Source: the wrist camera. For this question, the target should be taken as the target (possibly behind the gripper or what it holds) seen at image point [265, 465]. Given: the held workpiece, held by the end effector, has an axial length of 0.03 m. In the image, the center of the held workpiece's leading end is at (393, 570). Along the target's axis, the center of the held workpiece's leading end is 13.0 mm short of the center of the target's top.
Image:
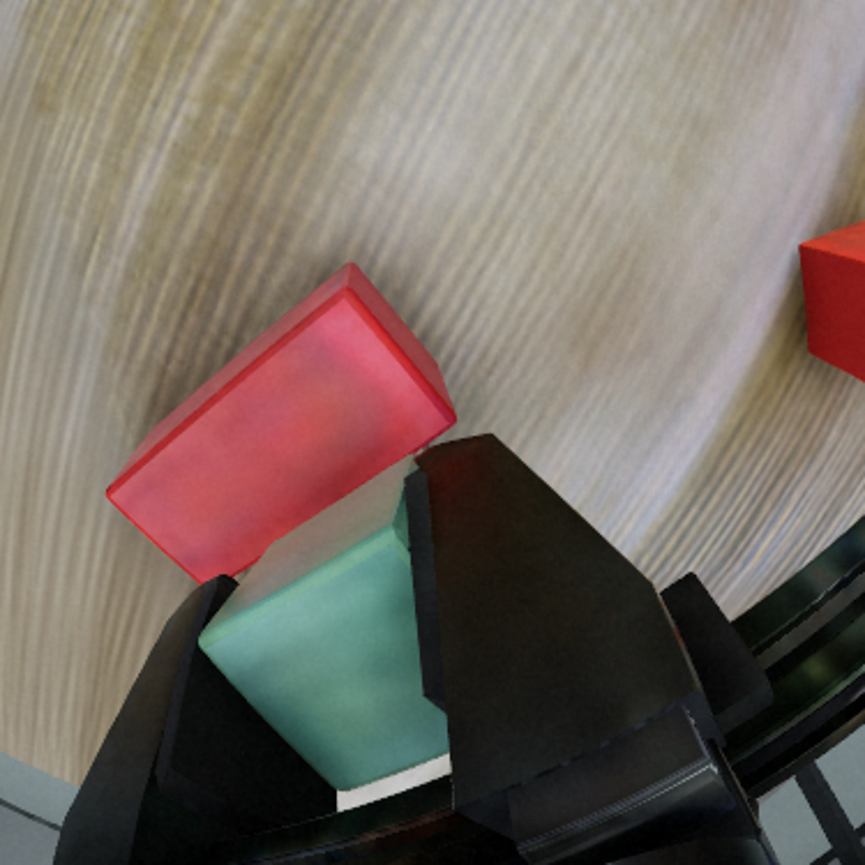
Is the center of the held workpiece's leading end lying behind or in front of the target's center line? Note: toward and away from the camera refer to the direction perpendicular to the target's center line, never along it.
Behind
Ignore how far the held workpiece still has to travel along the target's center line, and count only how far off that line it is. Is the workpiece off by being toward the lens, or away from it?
Away from the lens, 9.2 mm.
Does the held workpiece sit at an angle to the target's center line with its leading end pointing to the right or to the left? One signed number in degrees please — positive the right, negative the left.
10
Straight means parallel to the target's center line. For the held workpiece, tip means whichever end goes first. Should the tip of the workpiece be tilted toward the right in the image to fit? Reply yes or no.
no
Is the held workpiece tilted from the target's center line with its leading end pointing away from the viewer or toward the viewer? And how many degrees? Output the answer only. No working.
Away, 11 deg
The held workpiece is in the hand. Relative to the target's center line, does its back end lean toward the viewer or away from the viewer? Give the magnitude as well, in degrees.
Toward, 11 deg
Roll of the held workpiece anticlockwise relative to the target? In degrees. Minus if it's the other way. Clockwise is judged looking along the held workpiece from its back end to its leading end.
-2
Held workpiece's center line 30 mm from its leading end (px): (362, 685)
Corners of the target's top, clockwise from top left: (99, 496), (347, 284), (462, 423), (208, 596)
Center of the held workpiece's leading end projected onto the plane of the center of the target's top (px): (390, 524)
